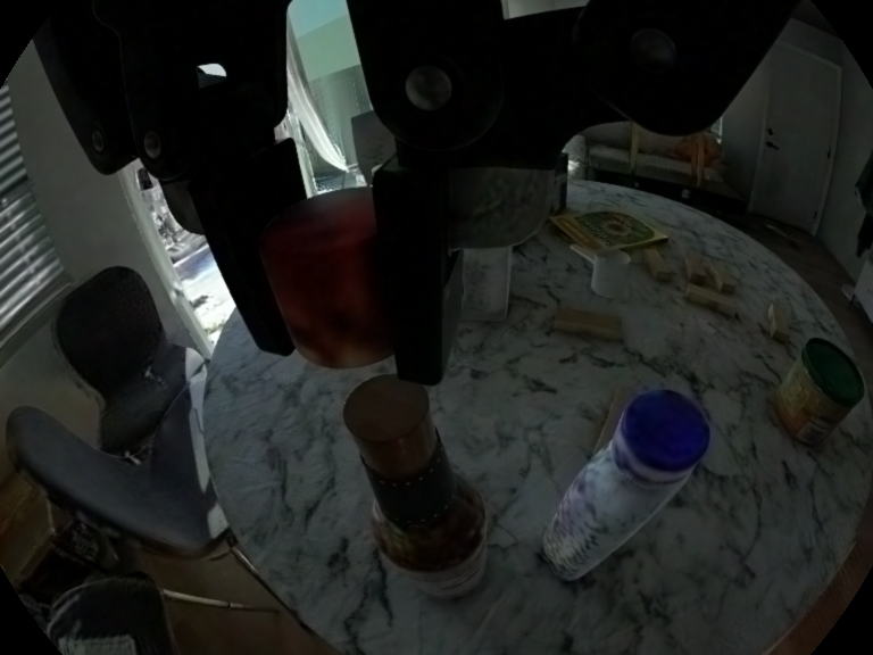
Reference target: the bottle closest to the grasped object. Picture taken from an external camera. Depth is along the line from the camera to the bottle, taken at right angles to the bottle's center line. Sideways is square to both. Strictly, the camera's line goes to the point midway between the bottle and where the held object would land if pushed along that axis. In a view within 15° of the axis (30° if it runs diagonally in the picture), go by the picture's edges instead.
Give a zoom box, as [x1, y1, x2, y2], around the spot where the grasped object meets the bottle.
[200, 180, 580, 560]
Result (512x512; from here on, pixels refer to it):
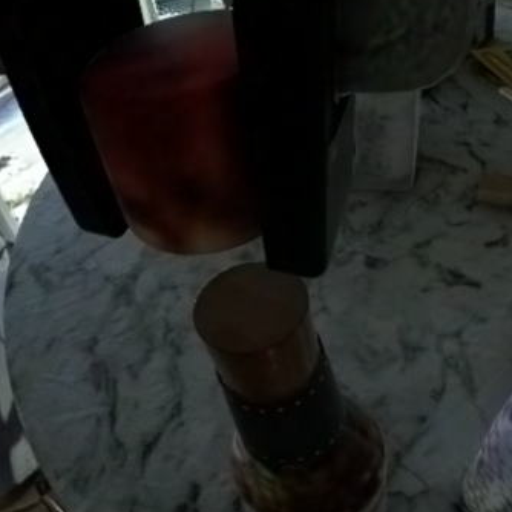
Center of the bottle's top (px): (249,303)
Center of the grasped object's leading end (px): (211,184)
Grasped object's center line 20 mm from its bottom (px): (178,54)
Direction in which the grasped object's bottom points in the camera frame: [0.05, 0.72, 0.69]
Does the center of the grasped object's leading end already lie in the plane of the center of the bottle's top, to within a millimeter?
No
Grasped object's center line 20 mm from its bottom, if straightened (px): (172,49)
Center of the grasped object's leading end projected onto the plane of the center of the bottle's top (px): (250,304)
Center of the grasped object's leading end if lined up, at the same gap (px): (209,183)
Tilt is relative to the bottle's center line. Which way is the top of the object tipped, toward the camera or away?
toward
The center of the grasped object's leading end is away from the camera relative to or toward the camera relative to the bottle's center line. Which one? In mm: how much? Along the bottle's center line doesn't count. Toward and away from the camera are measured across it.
Toward, 0.4 mm
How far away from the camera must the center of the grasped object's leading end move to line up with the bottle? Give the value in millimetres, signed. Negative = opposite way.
+0.4
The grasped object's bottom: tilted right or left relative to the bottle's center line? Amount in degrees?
Left, 1.3°
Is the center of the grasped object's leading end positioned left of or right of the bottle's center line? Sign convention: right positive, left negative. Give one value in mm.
+0.2
